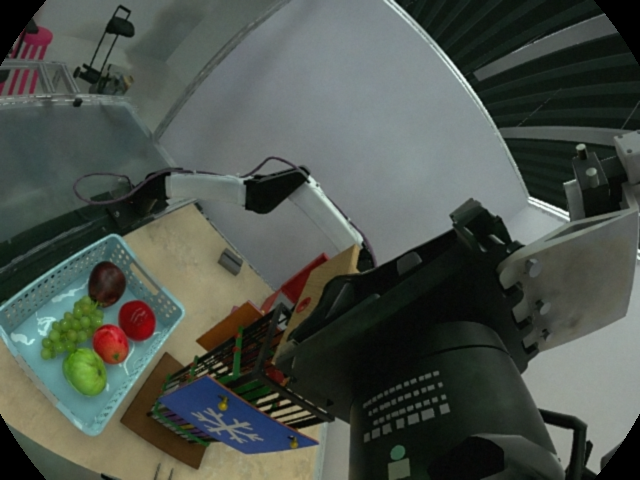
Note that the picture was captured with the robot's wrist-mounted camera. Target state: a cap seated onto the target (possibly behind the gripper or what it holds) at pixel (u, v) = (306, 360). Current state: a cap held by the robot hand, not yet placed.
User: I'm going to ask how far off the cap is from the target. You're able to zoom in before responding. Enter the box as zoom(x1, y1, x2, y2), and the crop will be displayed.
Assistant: zoom(190, 200, 470, 480)
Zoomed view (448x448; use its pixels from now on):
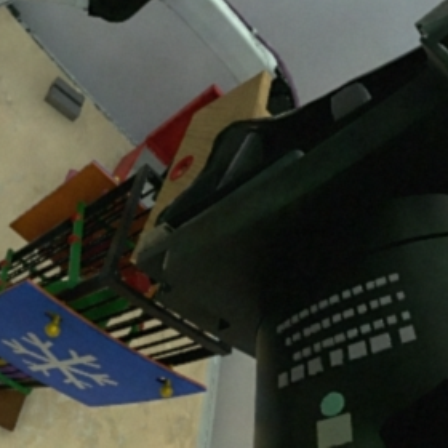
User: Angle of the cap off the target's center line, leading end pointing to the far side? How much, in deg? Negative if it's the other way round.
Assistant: 10
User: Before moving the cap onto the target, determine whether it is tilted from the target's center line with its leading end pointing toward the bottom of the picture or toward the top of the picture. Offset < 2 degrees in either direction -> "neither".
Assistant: up
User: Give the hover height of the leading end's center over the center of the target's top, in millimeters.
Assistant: 37.7 mm
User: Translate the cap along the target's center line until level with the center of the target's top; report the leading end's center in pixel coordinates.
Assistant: [185, 256]
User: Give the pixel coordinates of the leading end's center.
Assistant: [233, 232]
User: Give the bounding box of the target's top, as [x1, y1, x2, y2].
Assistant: [106, 161, 237, 354]
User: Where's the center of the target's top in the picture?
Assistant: [186, 257]
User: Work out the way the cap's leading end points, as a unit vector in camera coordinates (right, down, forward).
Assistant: [-0.71, 0.50, 0.50]
